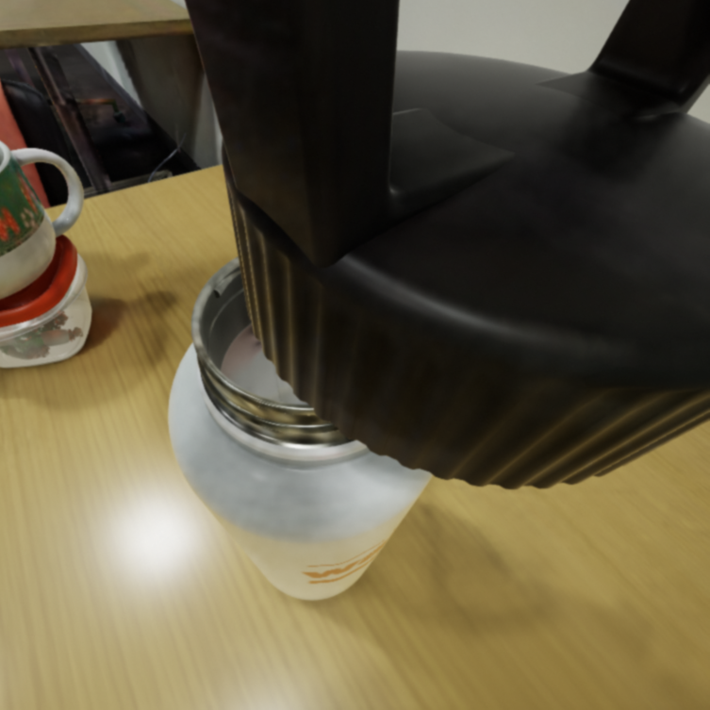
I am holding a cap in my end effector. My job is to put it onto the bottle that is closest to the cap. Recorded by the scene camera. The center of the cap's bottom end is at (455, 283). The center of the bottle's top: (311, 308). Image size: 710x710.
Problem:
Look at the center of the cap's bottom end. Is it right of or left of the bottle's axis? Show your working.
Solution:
Bottom at (455, 283), bottle at (311, 308)
Gap along the axis ≈ 26.9 mm
Pushed straight on, it lands at (419, 373)
Its miss has a component of 116.4 px right
Scale that way ≈ 4.2 px/mm
Offset = 116.4 / 4.2 = 27.7 mm
Final answer: Right

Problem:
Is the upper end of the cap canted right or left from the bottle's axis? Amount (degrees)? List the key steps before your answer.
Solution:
Bottom at (455, 283)
30 mm back along its center line: (547, 63)
If it were straight, that would be at (541, 63)
The difference has a component of 6.3 px right
At about 9.86 px/mm, that's 6.3 / 9.86 = 0.6 mm
Its upper end leans asin(0.6 / 30) = 1° that way, so its bottom points left
Final answer: Right, 1 deg

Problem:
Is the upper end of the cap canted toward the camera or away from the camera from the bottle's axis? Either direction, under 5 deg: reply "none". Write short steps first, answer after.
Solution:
Bottom at (455, 283)
30 mm back along its center line: (547, 63)
If it were straight, that would be at (541, 63)
The difference has a component of 1.4 px away from the camera
At about 3.43 px/mm, that's 1.4 / 3.43 = 0.4 mm
Its upper end leans asin(0.4 / 30) = 1° that way, so its bottom points toward the camera
Final answer: none

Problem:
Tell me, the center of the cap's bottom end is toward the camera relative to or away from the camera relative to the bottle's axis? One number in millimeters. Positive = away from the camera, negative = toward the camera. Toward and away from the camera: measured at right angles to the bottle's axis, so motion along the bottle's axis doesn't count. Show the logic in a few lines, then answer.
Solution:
Bottom at (455, 283), bottle at (311, 308)
Gap along the axis ≈ 26.9 mm
Pushed straight on, it lands at (419, 373)
Its miss has a component of 47.8 px toward the camera
Scale that way ≈ 3.23 px/mm
Offset = 47.8 / 3.23 = 14.8 mm
Final answer: -14.8
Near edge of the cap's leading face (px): (468, 488)
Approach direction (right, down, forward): [-0.07, 0.61, 0.79]
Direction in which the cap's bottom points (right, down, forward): [-0.09, 0.62, 0.78]
